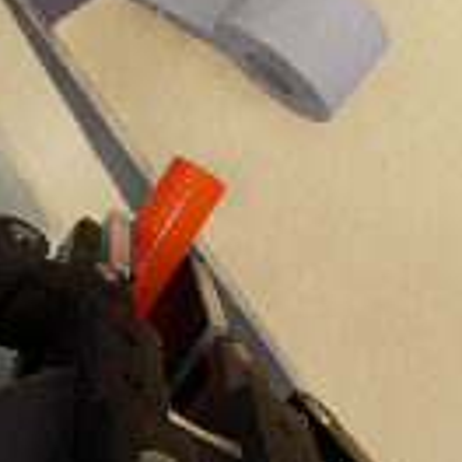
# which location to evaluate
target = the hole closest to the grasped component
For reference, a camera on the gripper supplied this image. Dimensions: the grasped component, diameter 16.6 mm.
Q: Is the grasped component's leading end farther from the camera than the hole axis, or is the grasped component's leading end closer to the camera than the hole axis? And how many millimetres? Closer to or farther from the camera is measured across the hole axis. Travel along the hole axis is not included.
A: Can't tell exactly from this view: somewhere between 10.0 mm closer and 6.0 mm farther. I'd look again from closer, or from another side.
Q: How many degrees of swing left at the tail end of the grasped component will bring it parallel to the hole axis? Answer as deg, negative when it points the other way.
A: 9
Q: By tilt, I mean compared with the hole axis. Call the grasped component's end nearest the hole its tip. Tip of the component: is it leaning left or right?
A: Left.
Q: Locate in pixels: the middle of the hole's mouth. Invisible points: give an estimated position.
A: x=268, y=74
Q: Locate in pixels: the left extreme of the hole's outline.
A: x=243, y=53
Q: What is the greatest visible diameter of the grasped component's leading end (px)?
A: 61 px
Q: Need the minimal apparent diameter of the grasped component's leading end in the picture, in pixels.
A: 6 px
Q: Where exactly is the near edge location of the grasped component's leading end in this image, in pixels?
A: x=203, y=168
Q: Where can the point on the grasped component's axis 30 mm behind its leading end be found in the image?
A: x=142, y=265
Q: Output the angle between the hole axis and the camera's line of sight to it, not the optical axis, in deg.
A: 75°
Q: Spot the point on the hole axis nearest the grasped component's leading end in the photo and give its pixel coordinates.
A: x=192, y=163
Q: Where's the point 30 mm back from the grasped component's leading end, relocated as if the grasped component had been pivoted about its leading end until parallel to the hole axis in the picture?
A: x=128, y=255
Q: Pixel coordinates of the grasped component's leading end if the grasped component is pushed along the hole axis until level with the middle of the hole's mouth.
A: x=278, y=80
